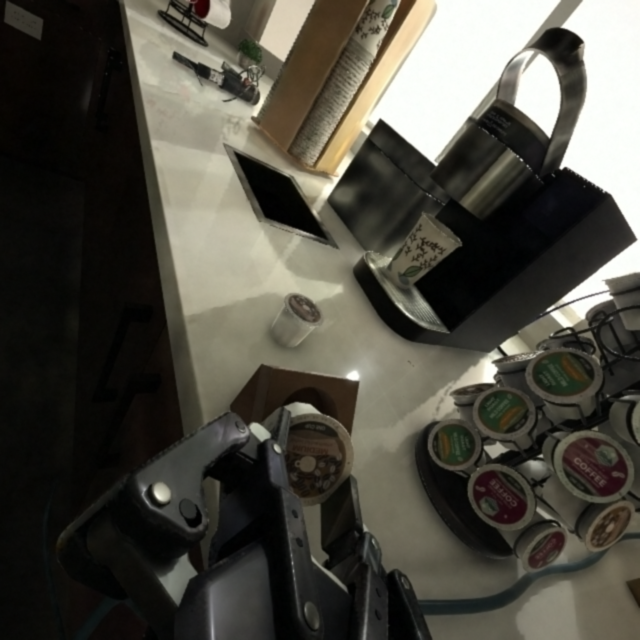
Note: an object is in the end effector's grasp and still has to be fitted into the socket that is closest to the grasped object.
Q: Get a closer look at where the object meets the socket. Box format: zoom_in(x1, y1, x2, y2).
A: zoom_in(200, 350, 360, 510)
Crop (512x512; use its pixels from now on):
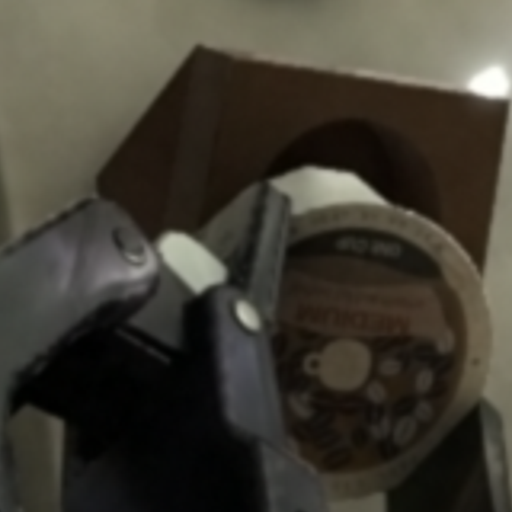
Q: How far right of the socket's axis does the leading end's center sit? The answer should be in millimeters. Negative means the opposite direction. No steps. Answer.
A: -10
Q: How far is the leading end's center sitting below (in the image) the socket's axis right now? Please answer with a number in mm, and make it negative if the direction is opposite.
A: 5
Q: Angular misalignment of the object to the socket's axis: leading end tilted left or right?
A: Right
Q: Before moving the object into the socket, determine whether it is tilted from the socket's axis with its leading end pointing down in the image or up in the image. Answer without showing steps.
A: Up
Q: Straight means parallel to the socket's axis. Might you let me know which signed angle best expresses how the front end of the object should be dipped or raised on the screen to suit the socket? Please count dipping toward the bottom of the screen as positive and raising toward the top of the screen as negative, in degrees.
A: +5.5°
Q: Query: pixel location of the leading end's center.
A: (310, 254)
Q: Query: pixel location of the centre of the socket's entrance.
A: (348, 221)
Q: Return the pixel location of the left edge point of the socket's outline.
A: (248, 230)
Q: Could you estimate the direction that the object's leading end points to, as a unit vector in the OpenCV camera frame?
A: [-0.20, -0.05, 0.98]
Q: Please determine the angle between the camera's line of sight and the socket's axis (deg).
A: 23.5°
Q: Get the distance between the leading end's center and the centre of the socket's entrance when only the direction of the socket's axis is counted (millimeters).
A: 5 mm
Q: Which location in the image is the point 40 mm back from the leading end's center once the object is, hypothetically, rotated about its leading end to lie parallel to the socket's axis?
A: (380, 313)
